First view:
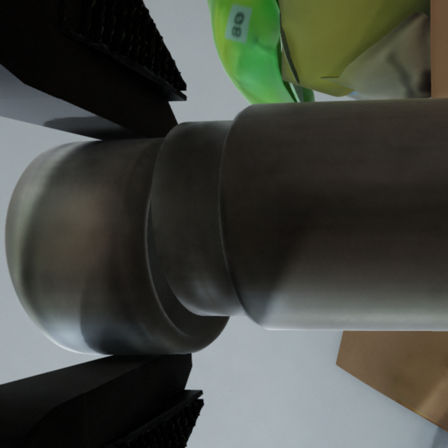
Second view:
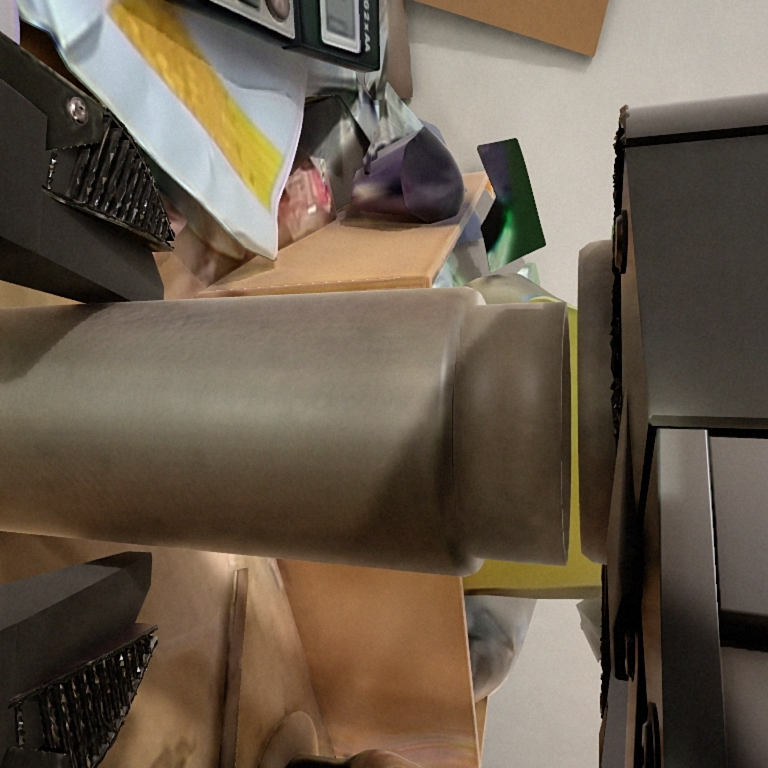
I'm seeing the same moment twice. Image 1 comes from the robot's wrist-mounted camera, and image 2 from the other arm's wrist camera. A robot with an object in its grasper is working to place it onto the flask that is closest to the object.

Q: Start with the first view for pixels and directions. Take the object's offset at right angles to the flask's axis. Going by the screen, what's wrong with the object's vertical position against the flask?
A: It's low
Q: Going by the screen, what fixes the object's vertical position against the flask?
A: Bring it higher
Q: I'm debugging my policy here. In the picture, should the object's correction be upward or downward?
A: Upward
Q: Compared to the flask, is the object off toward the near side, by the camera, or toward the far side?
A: Toward the far side, 2.6 mm.
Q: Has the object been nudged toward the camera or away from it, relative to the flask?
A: Away from it
